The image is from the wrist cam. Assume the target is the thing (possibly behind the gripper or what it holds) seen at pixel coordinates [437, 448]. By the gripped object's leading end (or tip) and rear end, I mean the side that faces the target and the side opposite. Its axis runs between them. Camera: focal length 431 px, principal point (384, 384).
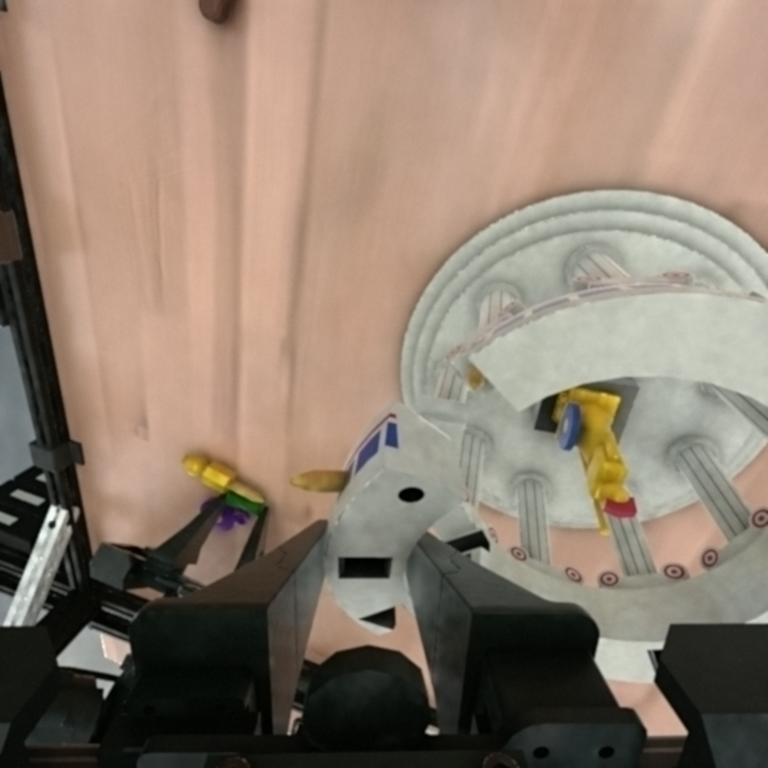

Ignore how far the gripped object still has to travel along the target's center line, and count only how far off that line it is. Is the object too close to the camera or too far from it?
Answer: Too far

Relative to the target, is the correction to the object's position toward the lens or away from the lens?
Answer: Toward the lens

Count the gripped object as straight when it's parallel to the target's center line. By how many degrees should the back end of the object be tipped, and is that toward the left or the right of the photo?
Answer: 18°, toward the left.

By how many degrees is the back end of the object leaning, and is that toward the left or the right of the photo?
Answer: 18°, toward the right.

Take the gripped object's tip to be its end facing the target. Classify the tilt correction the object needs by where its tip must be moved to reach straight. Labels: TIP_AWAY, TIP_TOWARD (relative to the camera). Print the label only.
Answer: TIP_AWAY

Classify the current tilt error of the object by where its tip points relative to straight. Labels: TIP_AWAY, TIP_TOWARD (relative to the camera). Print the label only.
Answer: TIP_TOWARD

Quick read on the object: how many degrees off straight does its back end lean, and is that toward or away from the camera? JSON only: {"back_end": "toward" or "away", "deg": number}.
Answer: {"back_end": "away", "deg": 12}

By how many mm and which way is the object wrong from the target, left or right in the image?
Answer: 14 mm left
